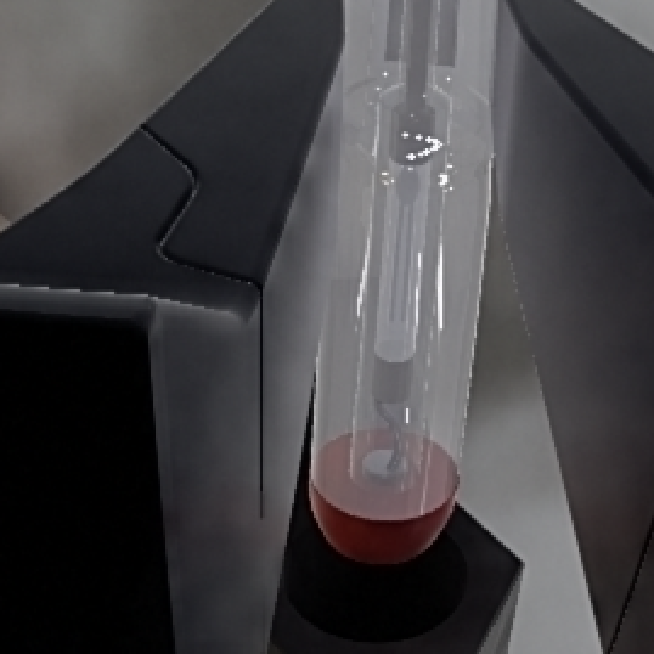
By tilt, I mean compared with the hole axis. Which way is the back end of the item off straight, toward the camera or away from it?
Away from the camera, by 5°.
